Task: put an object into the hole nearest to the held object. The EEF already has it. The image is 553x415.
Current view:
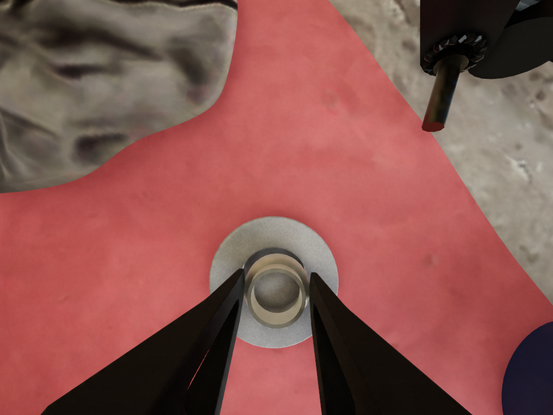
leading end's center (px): (276, 285)
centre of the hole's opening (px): (273, 281)
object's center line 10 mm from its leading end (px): (276, 291)
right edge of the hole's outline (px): (307, 283)
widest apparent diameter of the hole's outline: 70 px
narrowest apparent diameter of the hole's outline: 68 px
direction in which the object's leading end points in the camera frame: [0.02, 0.05, 1.00]
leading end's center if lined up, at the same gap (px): (273, 284)
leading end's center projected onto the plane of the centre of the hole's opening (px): (277, 282)
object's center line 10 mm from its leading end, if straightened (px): (276, 292)
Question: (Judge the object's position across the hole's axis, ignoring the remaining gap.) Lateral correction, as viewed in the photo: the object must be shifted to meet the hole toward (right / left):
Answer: Left
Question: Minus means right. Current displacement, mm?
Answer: -2 mm
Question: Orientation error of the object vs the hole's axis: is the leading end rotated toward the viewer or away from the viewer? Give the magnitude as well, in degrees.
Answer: 0 degrees
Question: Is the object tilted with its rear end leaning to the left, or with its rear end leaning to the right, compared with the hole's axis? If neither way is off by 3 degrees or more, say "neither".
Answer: neither
